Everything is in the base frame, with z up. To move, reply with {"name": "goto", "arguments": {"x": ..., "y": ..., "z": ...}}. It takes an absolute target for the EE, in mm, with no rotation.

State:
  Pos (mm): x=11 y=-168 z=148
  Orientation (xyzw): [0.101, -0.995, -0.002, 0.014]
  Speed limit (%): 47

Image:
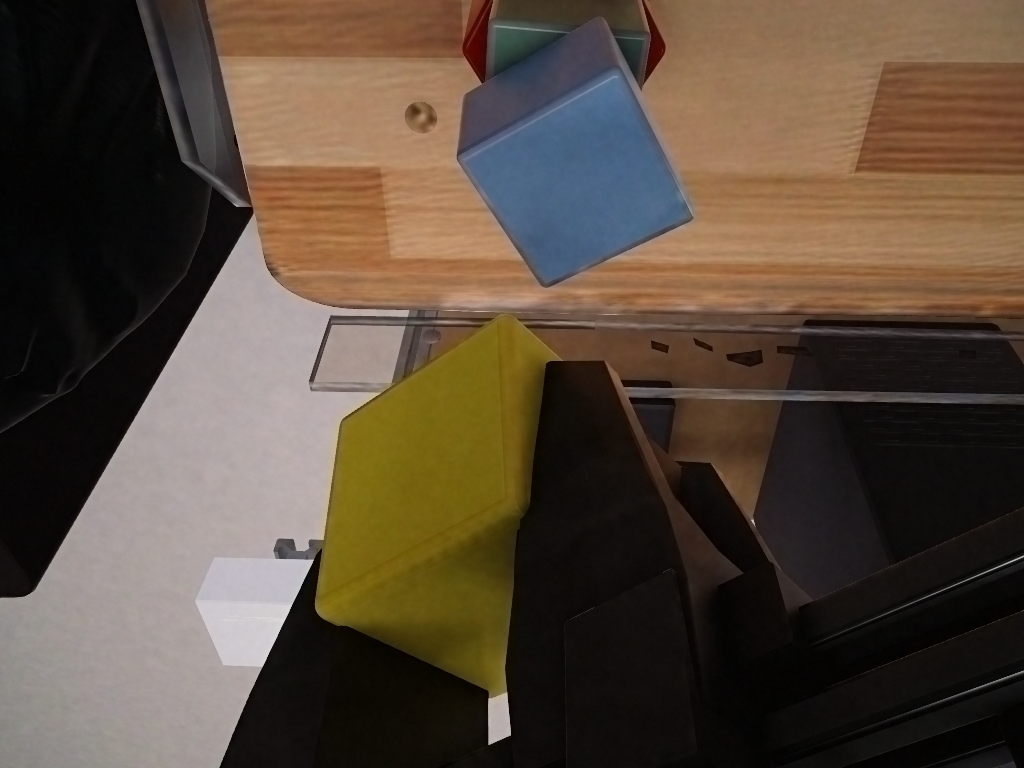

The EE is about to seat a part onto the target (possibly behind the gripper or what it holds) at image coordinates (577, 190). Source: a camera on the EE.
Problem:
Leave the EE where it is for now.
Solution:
{"name": "goto", "arguments": {"x": 11, "y": -168, "z": 148}}
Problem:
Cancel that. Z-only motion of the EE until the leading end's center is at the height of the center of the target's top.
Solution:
{"name": "goto", "arguments": {"x": 11, "y": -168, "z": 106}}
